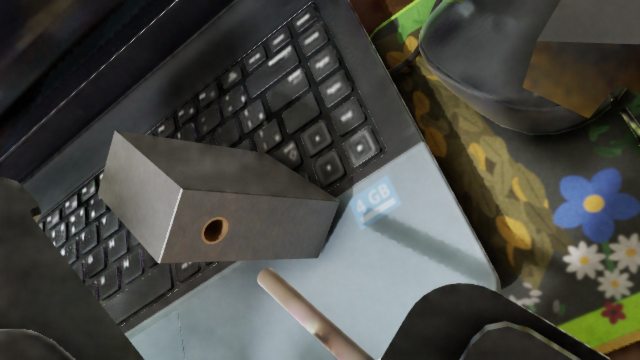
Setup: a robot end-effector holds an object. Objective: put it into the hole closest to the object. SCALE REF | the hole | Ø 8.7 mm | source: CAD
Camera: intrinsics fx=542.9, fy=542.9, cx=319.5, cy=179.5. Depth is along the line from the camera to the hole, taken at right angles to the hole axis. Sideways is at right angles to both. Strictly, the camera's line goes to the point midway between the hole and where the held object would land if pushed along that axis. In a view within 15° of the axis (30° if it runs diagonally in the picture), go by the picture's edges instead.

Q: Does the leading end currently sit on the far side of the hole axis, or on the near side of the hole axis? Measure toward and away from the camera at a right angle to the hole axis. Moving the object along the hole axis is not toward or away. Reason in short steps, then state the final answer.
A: Leading end at (264,274), hole at (215,230)
Gap along the axis ≈ 22.8 mm
Pushed straight in, it lands at (228,242)
Its miss has a component of 17.8 px to the far side
Scale that way ≈ 2.03 px/mm
Offset = 17.8 / 2.03 = 8.8 mm
Final answer: Far side
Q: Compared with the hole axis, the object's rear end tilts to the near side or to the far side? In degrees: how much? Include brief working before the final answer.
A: Leading end at (264,274)
30 mm back along its center line: (317,323)
If it were straight, that would be at (321,326)
The difference has a component of 4.8 px to the near side
At about 1.85 px/mm, that's 4.8 / 1.85 = 2.6 mm
Its rear end leans asin(2.6 / 30) = 5° that way, so its leading end points to the far side
Final answer: Near side, 5°
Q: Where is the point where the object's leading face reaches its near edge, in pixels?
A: (258,270)
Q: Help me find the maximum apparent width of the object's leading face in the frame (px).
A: 20 px
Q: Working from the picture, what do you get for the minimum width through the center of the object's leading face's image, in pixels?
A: 14 px
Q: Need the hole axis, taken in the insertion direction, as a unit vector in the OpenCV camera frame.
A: [-0.64, -0.40, 0.66]
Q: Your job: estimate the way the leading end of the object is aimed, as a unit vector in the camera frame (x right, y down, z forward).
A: [-0.59, -0.35, 0.72]
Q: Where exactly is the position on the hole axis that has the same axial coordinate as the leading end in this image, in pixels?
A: (251,263)
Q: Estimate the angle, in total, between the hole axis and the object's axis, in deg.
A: 5°
